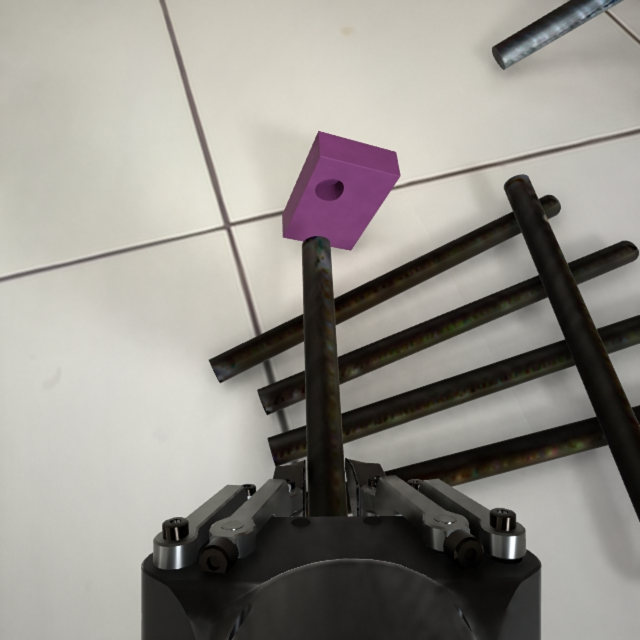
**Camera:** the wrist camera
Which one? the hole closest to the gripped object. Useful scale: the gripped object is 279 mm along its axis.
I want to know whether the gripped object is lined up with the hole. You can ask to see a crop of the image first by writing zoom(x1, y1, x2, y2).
zoom(240, 140, 470, 370)
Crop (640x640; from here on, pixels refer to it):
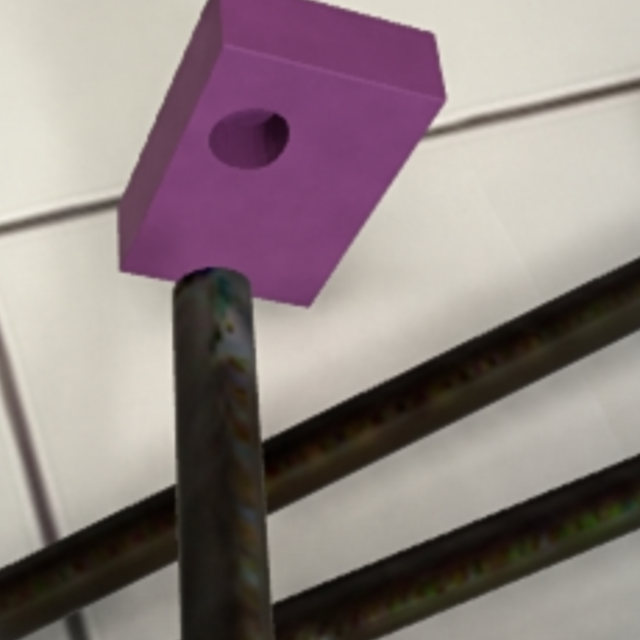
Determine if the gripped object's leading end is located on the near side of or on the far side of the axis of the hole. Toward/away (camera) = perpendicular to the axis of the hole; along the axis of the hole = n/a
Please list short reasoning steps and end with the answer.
Leading end at (213,294), hole at (250,139)
Gap along the axis ≈ 35.4 mm
Pushed straight in, it lands at (206,174)
Its miss has a component of 31.8 px to the far side
Scale that way ≈ 3.1 px/mm
Offset = 31.8 / 3.1 = 10.3 mm
So: far side
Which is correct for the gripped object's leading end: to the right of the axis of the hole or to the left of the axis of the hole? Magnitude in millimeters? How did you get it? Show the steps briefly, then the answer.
Leading end at (213,294), hole at (250,139)
Gap along the axis ≈ 35.4 mm
Pushed straight in, it lands at (206,174)
Its miss has a component of 47.1 px left
Scale that way ≈ 4.34 px/mm
Offset = 47.1 / 4.34 = 10.9 mm
So: left, 10.9 mm
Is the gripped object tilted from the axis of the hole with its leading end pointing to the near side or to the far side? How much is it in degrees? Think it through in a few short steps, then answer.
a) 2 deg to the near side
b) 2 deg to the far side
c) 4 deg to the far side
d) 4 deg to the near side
If it were straight, the gripped object would be seen about 52° from end-on
It's seen about 48° from end-on
Its back end leans 52 - 48 = 4° to the near side, so its leading end points to the far side
So: c
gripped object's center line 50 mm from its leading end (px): (221,482)
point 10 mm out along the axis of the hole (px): (253,172)
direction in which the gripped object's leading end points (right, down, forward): [-0.04, -0.84, 0.55]
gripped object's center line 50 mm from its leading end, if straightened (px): (225,489)
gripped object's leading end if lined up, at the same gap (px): (260,260)
